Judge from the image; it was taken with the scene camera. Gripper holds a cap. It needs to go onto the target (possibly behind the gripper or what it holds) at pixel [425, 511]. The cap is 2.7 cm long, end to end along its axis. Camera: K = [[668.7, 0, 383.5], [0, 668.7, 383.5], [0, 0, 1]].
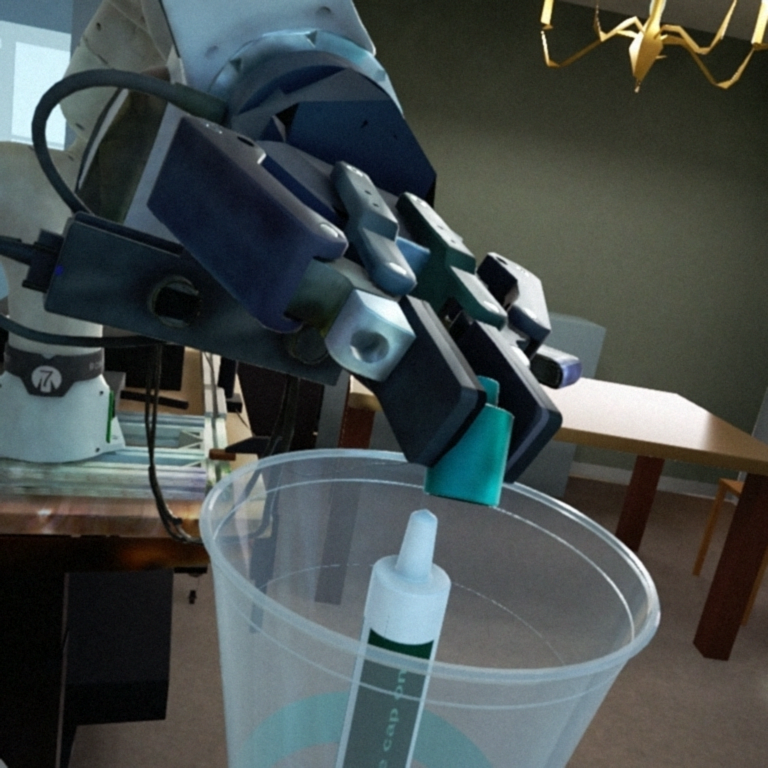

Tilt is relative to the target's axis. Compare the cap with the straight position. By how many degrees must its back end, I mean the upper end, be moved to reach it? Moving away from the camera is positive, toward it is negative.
-22.7°

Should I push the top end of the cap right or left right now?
Right

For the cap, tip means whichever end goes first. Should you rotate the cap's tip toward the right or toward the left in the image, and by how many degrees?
Toward the left, 3.2°

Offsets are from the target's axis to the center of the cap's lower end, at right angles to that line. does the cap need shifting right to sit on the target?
no

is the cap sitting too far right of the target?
yes
